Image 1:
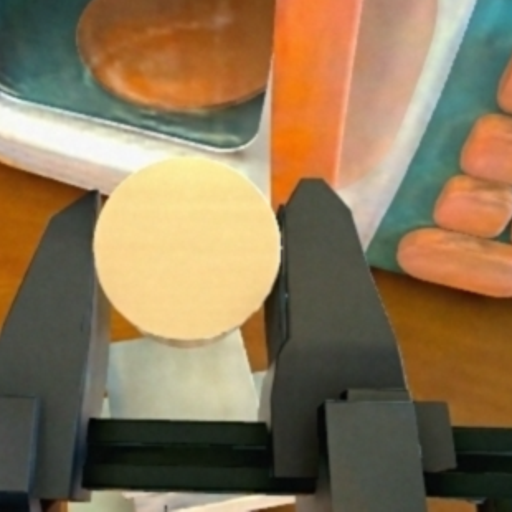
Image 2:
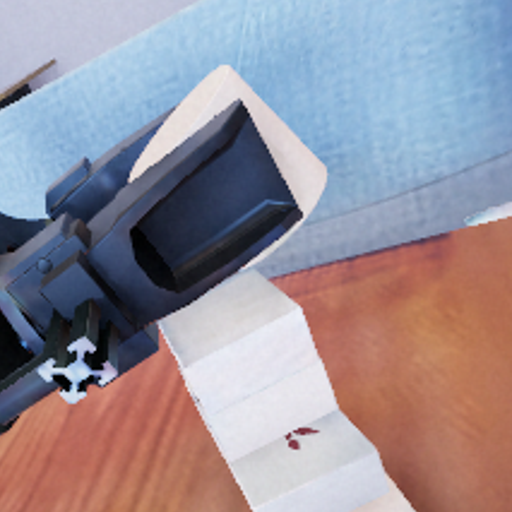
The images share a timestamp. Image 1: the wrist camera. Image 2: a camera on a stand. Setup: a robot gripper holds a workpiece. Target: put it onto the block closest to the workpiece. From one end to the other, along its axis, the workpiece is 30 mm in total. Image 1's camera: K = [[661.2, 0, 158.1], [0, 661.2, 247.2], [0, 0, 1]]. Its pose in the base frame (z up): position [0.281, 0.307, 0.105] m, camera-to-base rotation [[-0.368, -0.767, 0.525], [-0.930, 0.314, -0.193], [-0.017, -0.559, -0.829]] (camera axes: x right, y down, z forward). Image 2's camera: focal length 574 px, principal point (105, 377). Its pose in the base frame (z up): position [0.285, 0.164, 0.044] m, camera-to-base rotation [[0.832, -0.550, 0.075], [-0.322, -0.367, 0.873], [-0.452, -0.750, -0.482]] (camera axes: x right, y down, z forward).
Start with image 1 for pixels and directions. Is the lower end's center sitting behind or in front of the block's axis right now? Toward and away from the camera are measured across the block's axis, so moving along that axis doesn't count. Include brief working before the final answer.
Image 1: lower end at (186, 274), block at (182, 395)
Image 2: lower end at (271, 218), block at (220, 312)
Let g be the gap along the axis, d the offset away from image 1's camera, and s the offset to the right in image 1
s ≈ 0.0 mm
In image 1 it looks 23.7 mm out along the axis: 0.37 g + 0.93 d = 23.7
In image 2 it looks 14.7 mm out along the axis: 0.88 g - 0.04 d - 0.47 s = 14.7
Solving: g = 17.5 mm, d = 18.5 mm
So: Behind
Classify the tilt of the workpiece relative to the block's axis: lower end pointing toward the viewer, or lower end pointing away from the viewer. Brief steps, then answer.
Lower end at (186, 274)
20 mm back along its center line: (186, 256)
If it were straight, that would be at (188, 214)
The difference has a component of 37.2 px toward the viewer
At about 4.72 px/mm, that's 37.2 / 4.72 = 7.9 mm
Its upper end leans asin(7.9 / 20) = 23° that way, so its lower end points away from the viewer
So: Away
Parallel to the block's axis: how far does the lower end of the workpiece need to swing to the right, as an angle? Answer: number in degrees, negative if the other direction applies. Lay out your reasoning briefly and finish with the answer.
Lower end at (186, 274)
20 mm back along its center line: (186, 256)
If it were straight, that would be at (188, 214)
The difference has a component of 0.5 px to the left
At about 5.77 px/mm, that's 0.5 / 5.77 = 0.1 mm
Its upper end leans asin(0.1 / 20) = 0° that way
So: 0
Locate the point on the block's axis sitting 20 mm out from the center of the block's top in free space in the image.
(183, 354)
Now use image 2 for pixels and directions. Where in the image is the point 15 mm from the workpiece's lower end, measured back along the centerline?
(224, 173)
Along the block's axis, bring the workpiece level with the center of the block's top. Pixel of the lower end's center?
(294, 283)
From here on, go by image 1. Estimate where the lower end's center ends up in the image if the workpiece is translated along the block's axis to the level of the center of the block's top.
(185, 315)
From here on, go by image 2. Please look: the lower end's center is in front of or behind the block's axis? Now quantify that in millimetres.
0.3 mm in front
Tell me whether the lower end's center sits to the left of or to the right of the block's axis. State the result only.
Right
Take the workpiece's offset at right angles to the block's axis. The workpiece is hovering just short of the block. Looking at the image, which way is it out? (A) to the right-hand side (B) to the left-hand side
A
